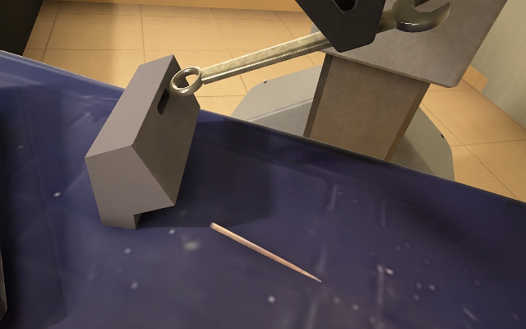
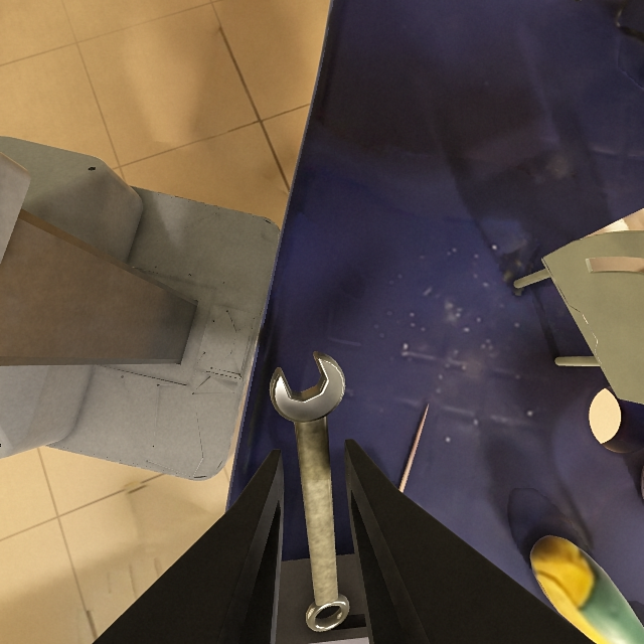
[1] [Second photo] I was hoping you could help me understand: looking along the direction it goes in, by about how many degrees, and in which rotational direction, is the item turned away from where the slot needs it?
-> 13° counterclockwise
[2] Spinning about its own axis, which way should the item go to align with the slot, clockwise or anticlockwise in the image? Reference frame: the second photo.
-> It should go clockwise.
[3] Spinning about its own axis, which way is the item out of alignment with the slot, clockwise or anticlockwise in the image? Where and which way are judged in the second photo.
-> It's out anticlockwise.
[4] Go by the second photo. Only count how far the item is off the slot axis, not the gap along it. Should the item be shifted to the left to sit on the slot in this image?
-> No
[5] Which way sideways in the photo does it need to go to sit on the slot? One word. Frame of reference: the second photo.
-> right
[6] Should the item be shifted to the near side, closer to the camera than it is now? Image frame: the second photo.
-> No
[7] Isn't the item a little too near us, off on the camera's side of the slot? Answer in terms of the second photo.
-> Yes
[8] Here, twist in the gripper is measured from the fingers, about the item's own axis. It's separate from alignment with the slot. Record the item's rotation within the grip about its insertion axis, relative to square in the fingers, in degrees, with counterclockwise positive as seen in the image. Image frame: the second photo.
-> +13°
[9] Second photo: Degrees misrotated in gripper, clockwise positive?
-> -13°
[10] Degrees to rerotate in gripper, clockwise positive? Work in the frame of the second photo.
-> +13°
